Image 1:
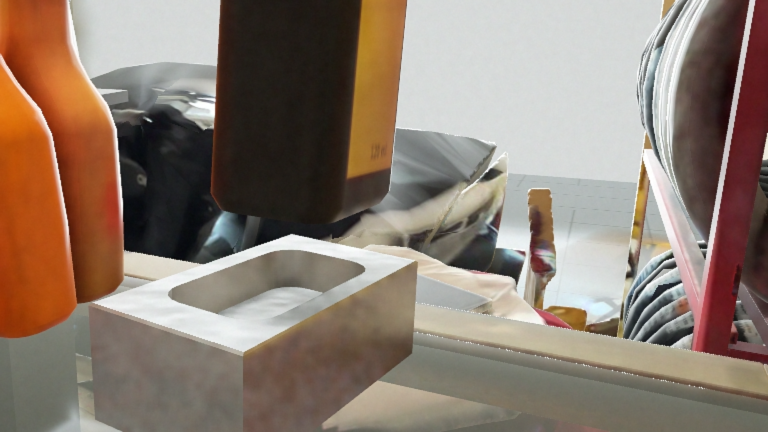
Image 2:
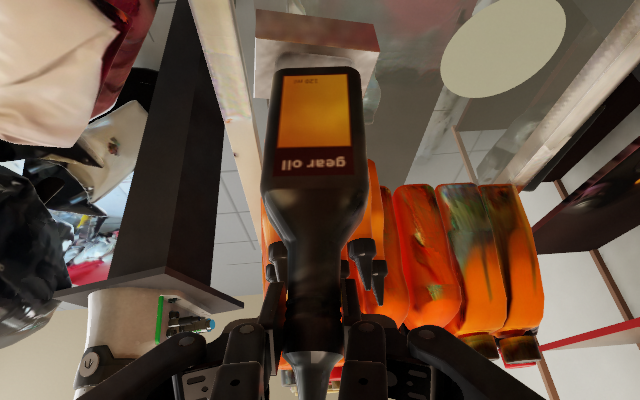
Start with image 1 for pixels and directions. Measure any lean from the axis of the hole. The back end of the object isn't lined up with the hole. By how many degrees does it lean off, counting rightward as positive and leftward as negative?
+3°

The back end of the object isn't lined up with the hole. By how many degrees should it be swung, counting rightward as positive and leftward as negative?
-3°

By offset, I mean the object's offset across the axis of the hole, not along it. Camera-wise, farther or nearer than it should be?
Nearer

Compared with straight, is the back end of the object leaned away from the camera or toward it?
Away from the camera

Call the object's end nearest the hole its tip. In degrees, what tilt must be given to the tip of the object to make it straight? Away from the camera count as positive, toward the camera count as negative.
+4°

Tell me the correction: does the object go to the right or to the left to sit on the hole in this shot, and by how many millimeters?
To the left, 9.2 millimeters

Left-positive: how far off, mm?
-9.2 mm
